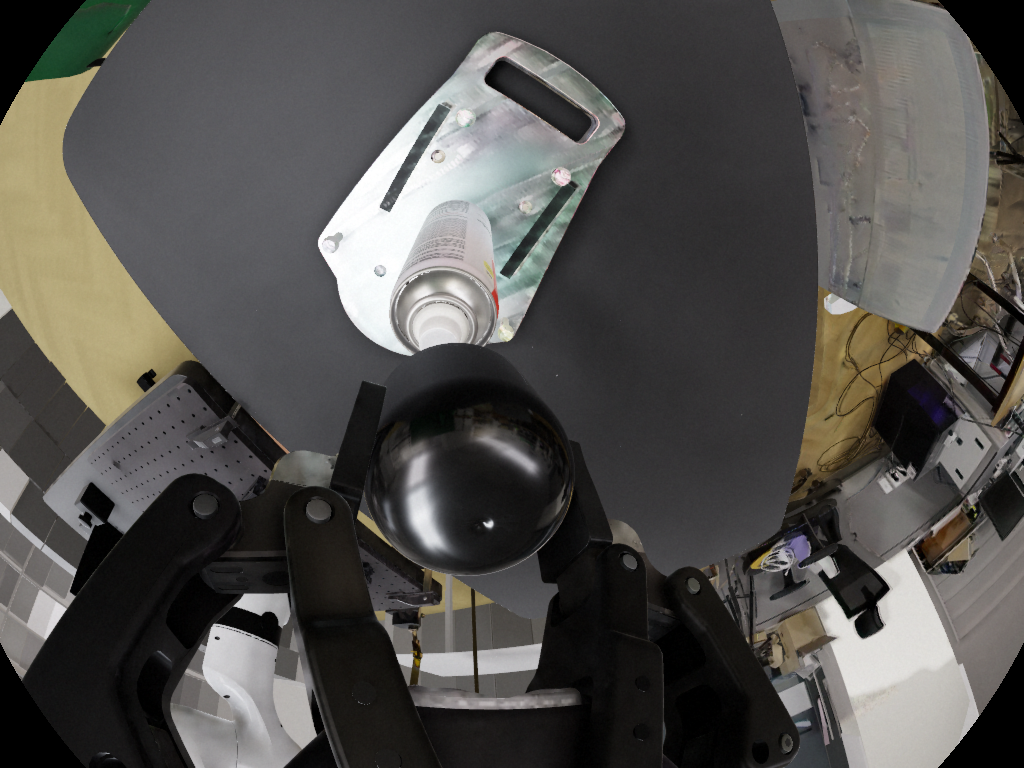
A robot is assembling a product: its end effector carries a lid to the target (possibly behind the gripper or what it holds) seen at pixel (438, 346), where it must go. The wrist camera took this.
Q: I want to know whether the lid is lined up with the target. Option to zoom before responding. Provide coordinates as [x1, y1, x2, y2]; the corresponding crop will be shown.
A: [230, 270, 630, 670]
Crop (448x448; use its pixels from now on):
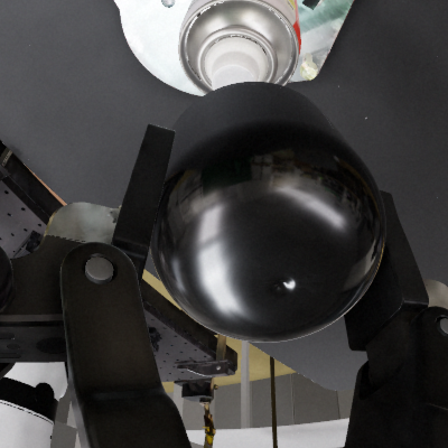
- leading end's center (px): (252, 171)
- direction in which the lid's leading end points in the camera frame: [-0.23, -0.31, 0.92]

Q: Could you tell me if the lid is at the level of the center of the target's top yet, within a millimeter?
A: no
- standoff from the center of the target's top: 45 mm
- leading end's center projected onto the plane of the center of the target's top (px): (257, 86)

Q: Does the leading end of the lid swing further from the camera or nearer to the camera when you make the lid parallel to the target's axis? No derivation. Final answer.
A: nearer

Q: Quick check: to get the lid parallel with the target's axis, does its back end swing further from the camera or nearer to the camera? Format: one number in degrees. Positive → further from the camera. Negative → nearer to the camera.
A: 20.9
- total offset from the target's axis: 9 mm
